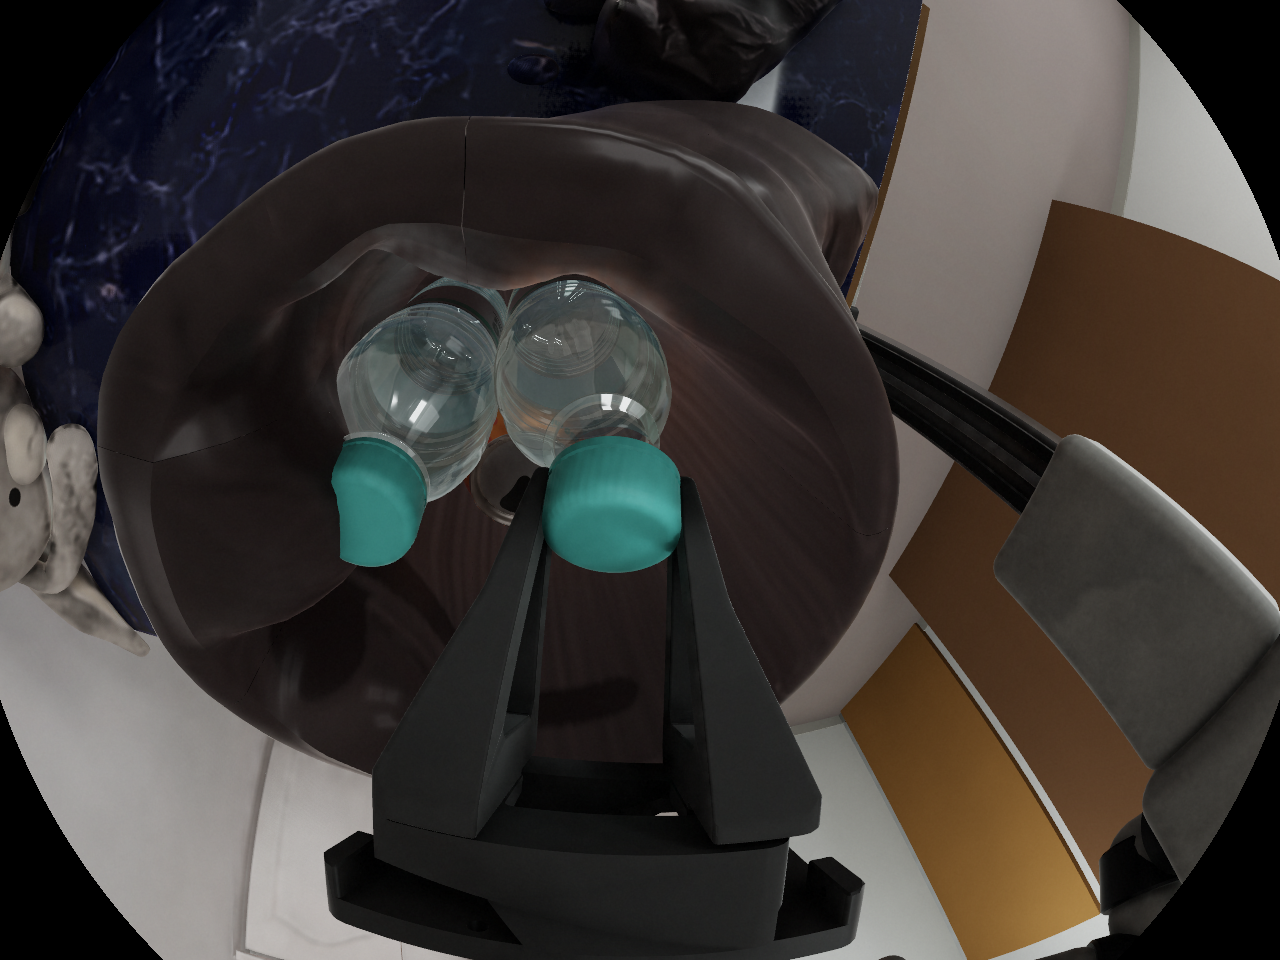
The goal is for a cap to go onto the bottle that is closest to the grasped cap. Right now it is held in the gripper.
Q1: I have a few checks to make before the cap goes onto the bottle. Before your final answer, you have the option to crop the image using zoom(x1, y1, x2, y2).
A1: zoom(490, 310, 760, 580)
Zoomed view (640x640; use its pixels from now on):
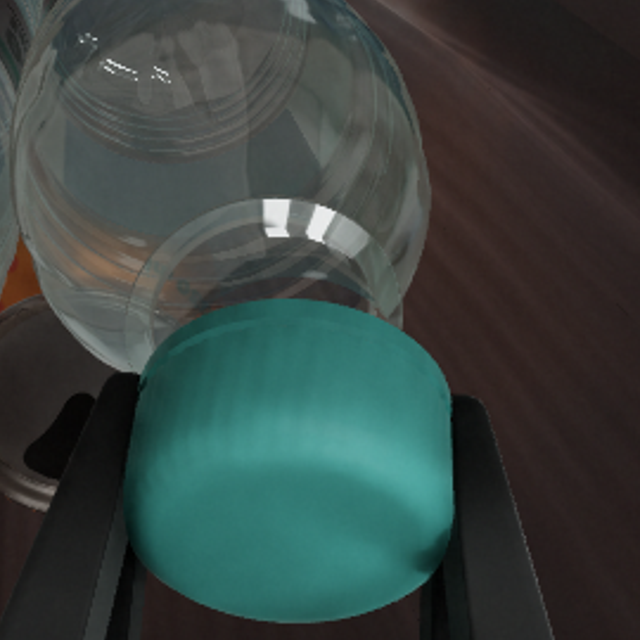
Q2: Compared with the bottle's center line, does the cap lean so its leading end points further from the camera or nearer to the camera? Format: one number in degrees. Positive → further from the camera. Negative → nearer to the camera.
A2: -13.2
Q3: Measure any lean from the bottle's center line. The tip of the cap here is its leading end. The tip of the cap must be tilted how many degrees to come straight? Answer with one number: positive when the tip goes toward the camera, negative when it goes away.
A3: -13.2°
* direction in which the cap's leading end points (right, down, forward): [0.01, -0.76, 0.65]
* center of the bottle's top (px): (266, 331)
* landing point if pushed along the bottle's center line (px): (268, 328)
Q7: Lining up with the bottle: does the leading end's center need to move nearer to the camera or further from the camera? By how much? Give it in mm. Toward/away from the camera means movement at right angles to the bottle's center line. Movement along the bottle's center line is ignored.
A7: 0 mm
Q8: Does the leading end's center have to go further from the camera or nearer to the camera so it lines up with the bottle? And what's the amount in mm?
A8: 0 mm
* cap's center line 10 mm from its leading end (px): (289, 490)
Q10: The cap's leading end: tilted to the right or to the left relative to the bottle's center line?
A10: right
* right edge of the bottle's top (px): (402, 289)
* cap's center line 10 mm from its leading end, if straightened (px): (312, 468)
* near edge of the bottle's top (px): (227, 206)
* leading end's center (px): (294, 410)
